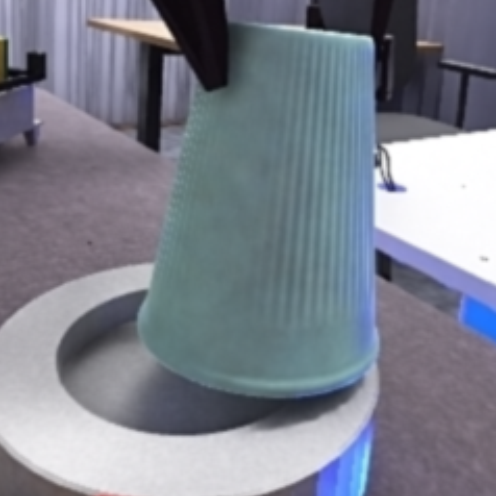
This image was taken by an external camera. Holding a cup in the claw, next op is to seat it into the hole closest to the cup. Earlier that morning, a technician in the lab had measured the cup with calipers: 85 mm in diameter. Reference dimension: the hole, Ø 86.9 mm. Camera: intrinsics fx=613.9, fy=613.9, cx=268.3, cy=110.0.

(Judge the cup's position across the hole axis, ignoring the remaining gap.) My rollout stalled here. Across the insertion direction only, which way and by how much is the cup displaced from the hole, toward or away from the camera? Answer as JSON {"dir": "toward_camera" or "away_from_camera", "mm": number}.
{"dir": "away_from_camera", "mm": 4.3}

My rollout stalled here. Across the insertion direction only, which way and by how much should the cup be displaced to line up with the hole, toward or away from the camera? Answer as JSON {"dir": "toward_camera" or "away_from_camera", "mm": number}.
{"dir": "toward_camera", "mm": 4.3}

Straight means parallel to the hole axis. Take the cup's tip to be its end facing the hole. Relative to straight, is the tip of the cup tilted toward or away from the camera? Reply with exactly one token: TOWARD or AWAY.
TOWARD

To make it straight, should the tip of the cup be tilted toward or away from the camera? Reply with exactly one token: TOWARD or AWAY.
AWAY

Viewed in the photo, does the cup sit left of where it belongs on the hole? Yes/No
No

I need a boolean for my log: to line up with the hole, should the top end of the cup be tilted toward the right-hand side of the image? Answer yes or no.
no

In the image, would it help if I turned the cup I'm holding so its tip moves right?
Yes

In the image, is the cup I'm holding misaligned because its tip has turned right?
No
